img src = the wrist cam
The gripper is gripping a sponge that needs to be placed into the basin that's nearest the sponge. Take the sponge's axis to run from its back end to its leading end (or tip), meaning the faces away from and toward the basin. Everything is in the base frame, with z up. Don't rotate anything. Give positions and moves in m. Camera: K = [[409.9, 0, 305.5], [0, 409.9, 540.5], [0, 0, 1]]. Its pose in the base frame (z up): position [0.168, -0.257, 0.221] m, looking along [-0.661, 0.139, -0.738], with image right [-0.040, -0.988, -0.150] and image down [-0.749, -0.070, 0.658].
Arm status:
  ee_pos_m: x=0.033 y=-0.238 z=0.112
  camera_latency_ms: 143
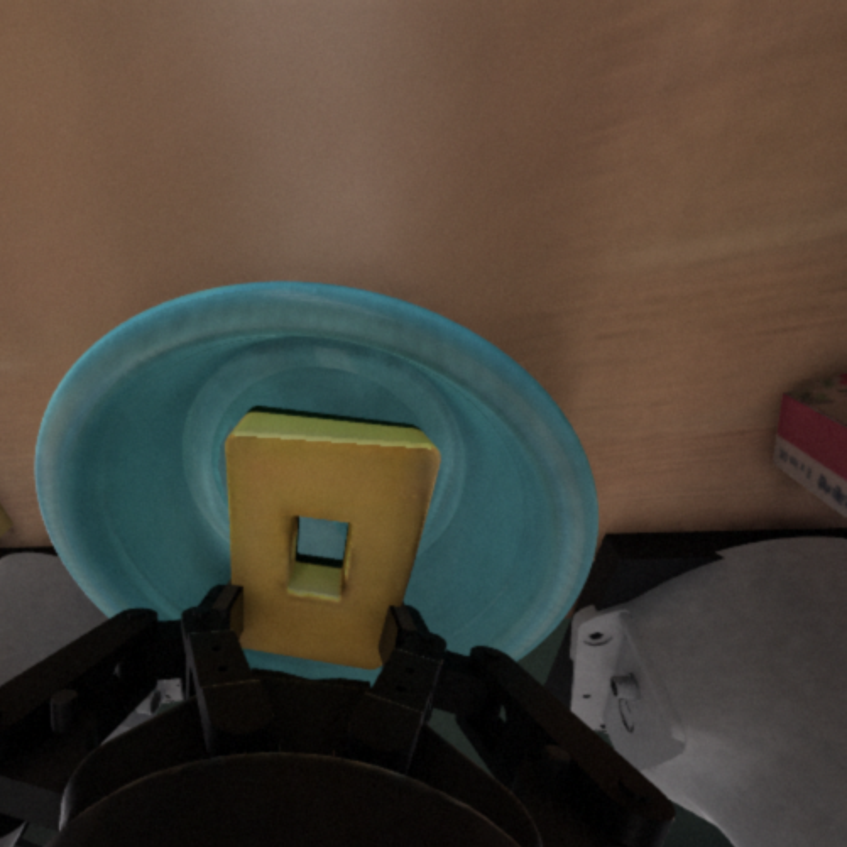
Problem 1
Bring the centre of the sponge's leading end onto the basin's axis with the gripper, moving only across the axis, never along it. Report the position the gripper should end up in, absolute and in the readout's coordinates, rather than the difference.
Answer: x=0.001 y=-0.225 z=0.112
